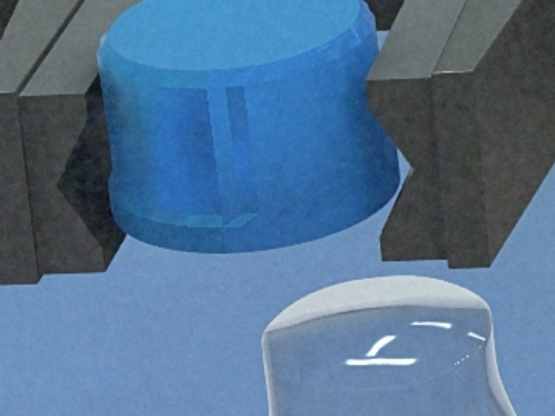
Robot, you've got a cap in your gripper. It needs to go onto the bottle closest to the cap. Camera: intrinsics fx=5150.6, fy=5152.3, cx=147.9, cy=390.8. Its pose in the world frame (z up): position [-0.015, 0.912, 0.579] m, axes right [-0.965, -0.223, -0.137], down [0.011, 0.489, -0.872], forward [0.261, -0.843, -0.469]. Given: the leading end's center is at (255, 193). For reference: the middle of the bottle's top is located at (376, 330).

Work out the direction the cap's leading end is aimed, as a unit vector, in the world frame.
[0.00, 0.06, -1.00]

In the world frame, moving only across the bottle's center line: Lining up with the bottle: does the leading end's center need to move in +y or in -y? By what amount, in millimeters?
+y, 5.3 mm

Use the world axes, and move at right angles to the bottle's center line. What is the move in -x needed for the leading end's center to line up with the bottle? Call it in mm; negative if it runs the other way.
13.1

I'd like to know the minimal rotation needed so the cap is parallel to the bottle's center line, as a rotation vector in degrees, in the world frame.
[-3, 0, 0]

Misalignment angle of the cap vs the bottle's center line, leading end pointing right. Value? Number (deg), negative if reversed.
-1

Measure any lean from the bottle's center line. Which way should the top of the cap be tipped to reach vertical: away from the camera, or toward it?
toward

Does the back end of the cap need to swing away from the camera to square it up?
No

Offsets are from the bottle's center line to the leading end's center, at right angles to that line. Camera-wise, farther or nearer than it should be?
Farther

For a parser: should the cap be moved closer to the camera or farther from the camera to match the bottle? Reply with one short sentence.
It should be moved closer to the camera.

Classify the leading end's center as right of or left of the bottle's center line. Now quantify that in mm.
Left, 11.3 mm

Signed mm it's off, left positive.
11.3 mm
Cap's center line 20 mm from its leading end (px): (234, 28)
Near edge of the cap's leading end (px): (262, 250)
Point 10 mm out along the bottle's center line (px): (365, 251)
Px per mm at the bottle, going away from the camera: 4.1
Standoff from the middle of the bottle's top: 14.9 mm
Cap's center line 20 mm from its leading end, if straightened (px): (232, 32)
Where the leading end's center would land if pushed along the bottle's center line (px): (272, 309)
